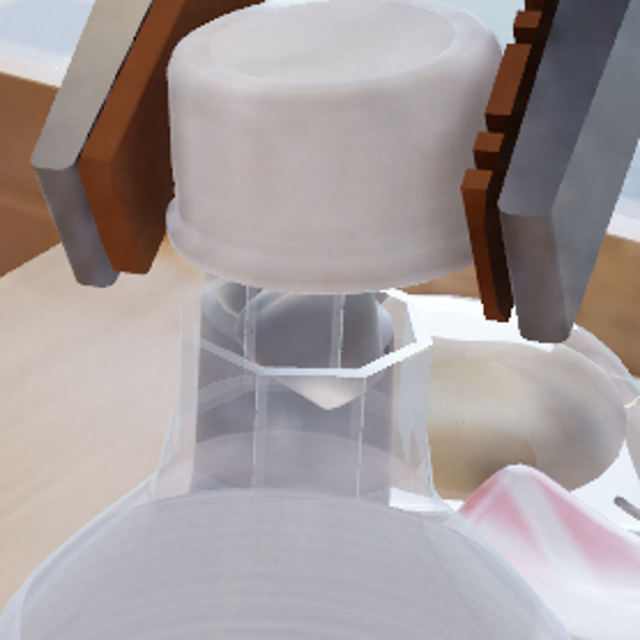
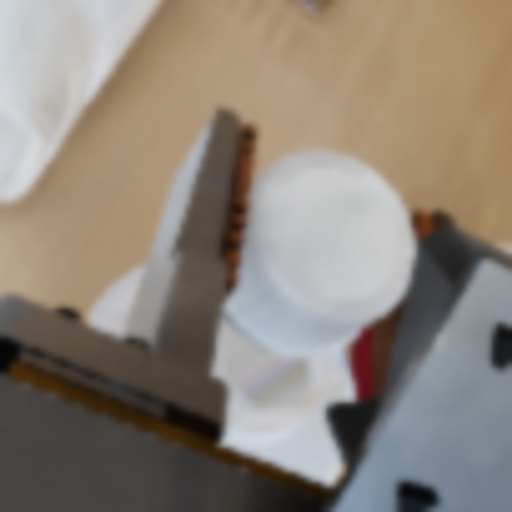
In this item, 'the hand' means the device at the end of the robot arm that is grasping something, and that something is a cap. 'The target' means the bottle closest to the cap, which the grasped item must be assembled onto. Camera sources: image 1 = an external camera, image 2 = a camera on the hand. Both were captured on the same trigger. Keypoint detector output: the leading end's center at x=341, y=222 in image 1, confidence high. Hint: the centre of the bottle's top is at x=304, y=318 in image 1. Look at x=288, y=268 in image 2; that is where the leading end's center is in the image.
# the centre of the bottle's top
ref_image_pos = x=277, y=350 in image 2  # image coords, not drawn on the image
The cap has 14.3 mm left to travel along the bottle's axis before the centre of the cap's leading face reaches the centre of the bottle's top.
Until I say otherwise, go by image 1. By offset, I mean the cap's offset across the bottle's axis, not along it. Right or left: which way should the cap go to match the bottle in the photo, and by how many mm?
Left, 3 mm
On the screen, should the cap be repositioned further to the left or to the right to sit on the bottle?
It should be repositioned further to the left.
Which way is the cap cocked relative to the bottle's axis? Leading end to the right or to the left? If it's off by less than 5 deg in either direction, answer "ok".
Right
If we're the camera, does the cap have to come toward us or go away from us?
away from us
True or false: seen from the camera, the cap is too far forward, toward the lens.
True
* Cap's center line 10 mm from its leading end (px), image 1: x=335, y=115
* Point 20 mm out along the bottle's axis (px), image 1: x=314, y=120
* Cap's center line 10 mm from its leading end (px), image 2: x=317, y=248
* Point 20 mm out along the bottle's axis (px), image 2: x=320, y=319
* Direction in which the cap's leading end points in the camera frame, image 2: [-0.41, 0.29, 0.86]
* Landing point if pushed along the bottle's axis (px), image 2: x=260, y=293
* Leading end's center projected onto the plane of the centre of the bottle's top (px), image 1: x=333, y=368
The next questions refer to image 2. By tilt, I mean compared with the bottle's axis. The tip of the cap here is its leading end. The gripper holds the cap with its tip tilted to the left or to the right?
The tip is tilted to the left.
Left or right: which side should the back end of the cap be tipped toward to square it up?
Left
